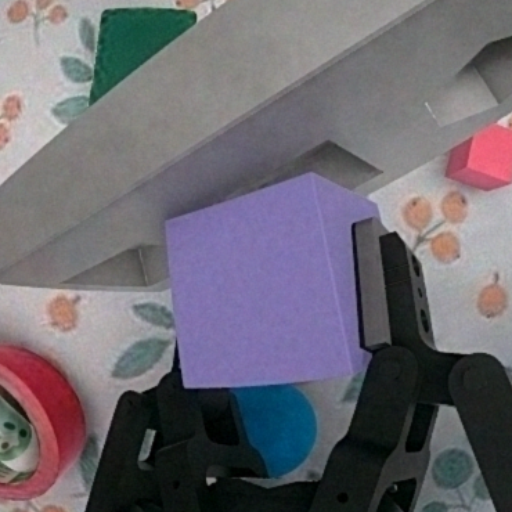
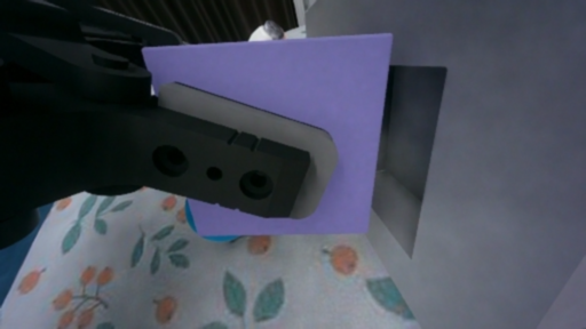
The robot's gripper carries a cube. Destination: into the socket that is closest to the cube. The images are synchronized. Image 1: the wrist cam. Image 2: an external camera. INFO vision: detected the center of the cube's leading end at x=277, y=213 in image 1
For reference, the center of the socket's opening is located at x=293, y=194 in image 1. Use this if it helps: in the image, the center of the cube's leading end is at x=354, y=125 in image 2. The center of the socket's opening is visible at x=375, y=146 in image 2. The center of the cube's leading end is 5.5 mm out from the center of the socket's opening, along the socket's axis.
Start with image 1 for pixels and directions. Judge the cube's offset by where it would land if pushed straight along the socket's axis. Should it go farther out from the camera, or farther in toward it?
Farther out from the camera, 4.4 mm.
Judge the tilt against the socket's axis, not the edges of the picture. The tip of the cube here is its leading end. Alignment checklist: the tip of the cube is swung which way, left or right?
right
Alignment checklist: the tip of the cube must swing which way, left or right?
left
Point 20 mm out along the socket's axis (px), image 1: x=315, y=250
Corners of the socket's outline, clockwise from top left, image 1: x=186, y=217, x=328, y=139, x=383, y=172, x=271, y=230
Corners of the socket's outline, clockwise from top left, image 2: x=348, y=64, x=447, y=66, x=411, y=260, x=347, y=176
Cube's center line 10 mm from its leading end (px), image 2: x=325, y=126
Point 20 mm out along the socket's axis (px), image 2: x=317, y=155
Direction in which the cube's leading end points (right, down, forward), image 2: [1.00, -0.03, -0.05]
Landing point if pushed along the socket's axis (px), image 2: x=370, y=123
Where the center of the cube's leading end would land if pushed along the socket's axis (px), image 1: x=272, y=198
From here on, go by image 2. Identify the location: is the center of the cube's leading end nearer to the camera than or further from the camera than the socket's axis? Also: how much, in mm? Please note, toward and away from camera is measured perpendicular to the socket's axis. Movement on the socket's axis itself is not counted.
Further, 1.7 mm
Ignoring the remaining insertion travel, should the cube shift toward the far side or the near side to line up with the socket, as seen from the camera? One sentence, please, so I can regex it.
It should shift toward the near side.
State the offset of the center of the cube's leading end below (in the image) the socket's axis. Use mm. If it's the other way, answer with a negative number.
-8.1
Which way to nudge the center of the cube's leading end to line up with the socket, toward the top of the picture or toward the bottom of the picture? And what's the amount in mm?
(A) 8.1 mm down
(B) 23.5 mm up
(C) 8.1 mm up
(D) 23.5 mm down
A
